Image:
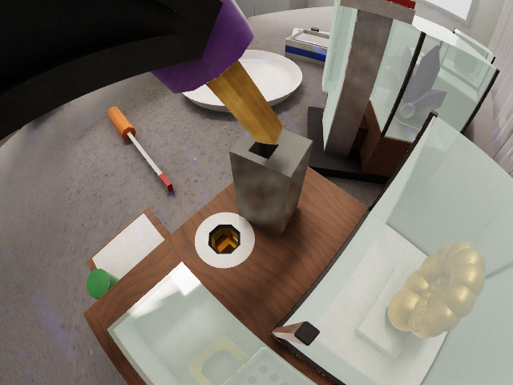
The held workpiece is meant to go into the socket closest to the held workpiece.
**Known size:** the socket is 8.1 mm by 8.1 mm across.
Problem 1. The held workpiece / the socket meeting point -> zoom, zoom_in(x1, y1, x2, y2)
zoom_in(200, 40, 360, 200)
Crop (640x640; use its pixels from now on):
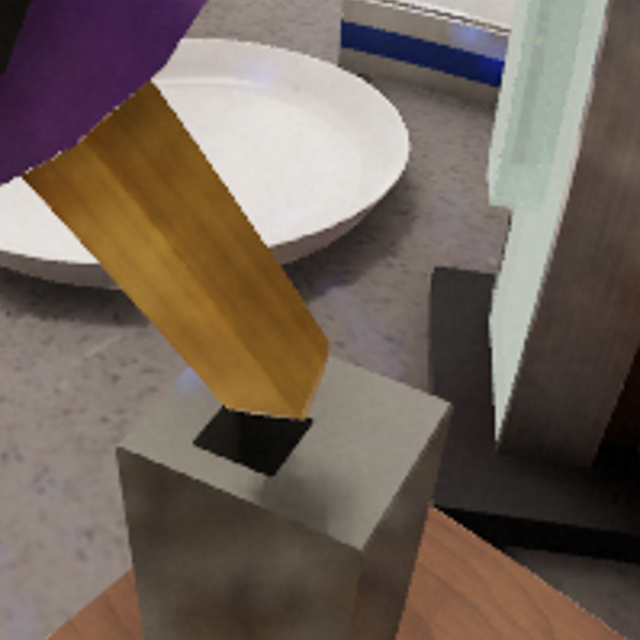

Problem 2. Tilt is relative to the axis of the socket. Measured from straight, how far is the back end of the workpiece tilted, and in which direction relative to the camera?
12°, toward the camera

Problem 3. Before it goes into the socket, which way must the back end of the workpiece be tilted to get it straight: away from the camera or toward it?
The back end must be tilted 12° away from the camera.

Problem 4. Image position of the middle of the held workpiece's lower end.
(292, 394)

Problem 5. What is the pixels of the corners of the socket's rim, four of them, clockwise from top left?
(236, 389), (315, 420), (272, 478), (190, 444)

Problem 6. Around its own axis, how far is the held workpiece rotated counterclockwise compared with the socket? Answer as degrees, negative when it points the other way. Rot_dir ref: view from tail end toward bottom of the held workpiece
4

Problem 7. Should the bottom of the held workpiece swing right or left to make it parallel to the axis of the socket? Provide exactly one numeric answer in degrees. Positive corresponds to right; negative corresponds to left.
-25

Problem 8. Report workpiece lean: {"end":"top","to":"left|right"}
{"end":"top","to":"left"}

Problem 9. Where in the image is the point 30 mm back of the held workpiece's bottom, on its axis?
(82, 123)

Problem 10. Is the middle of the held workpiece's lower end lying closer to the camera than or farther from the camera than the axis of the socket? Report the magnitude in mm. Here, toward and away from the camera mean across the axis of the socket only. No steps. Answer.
closer, 4 mm

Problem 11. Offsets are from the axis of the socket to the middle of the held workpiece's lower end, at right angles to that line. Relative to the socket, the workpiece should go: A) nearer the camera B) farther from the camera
B

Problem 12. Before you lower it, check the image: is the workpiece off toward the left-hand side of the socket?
No

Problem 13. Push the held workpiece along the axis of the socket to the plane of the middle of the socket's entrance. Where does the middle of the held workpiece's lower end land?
(288, 462)

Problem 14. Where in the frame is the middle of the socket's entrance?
(253, 431)

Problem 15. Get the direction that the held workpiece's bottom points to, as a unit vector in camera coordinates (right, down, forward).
[0.45, 0.36, 0.82]

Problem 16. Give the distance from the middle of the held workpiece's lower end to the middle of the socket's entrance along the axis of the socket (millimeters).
8 mm
